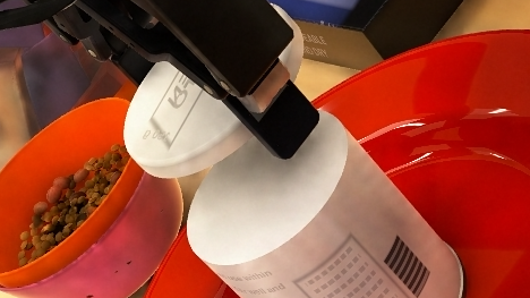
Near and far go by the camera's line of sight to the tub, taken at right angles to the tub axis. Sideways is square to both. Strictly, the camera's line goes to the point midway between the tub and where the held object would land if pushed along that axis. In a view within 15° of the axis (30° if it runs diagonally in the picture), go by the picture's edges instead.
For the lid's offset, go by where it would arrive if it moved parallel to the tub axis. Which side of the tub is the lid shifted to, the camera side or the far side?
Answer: The far side, 22.4 mm.
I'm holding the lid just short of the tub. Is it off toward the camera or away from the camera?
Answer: It's off away from the camera.
